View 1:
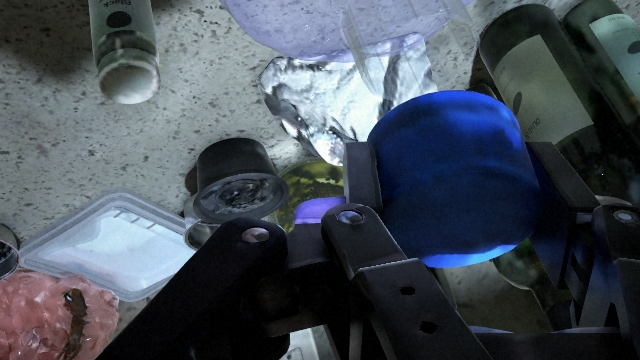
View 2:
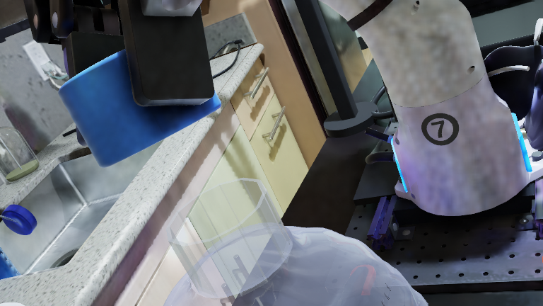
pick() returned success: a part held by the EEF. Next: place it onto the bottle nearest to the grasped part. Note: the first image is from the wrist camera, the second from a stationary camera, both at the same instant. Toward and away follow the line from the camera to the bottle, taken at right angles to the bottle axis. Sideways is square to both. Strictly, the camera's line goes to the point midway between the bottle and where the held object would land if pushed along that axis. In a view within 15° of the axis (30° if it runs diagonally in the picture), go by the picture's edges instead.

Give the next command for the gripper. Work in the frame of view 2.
Swing the part's rear end 14 deg towards the camera, pivoting on its leading end. Move the part 3.5 mm right and 3.2 mm towards the camera. Then push it straight on.
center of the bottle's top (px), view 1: [420, 60]
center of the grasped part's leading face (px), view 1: [440, 144]
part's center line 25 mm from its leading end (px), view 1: [456, 220]
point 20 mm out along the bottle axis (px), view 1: [445, 112]
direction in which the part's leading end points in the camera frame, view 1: [-0.04, -0.78, 0.63]
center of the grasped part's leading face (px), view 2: [163, 137]
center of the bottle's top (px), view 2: [215, 209]
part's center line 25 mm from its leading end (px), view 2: [123, 65]
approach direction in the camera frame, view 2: [0.39, 0.84, 0.39]
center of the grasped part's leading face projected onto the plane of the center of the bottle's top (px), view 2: [203, 211]
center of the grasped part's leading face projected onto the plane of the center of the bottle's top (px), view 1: [405, 67]
